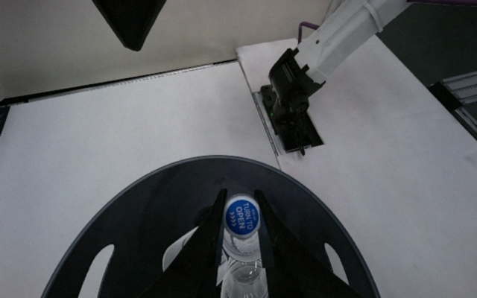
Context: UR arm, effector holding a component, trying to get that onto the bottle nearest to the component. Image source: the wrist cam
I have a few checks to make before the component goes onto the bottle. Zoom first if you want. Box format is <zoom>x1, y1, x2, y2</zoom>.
<zoom>170, 158, 310, 298</zoom>
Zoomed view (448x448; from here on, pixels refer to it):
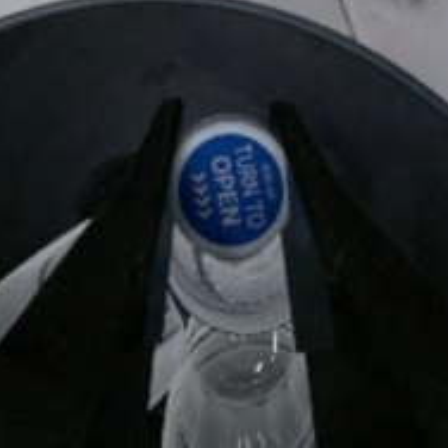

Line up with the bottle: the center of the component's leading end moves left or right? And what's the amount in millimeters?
Right, 5.9 mm

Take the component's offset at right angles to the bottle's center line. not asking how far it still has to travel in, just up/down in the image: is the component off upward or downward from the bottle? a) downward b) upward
b

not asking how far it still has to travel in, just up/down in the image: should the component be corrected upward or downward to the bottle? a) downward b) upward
a

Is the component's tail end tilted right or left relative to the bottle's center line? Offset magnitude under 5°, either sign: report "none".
none

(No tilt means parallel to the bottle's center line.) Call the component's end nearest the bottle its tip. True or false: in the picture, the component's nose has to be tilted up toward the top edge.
False

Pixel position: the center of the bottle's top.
(251, 253)

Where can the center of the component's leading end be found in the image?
(228, 174)

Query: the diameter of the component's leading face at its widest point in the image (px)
125 px

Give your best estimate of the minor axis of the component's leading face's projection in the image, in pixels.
117 px

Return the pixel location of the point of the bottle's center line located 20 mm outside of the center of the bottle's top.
(256, 267)

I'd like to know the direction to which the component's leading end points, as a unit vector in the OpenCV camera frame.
[-0.02, 0.21, 0.98]

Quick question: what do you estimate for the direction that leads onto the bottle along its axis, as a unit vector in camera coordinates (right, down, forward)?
[0.00, 0.38, 0.93]

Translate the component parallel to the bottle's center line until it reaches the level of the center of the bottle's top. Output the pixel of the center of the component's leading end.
(227, 174)

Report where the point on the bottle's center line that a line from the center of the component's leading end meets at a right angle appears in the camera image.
(252, 258)

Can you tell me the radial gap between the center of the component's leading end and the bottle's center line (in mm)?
20.1 mm
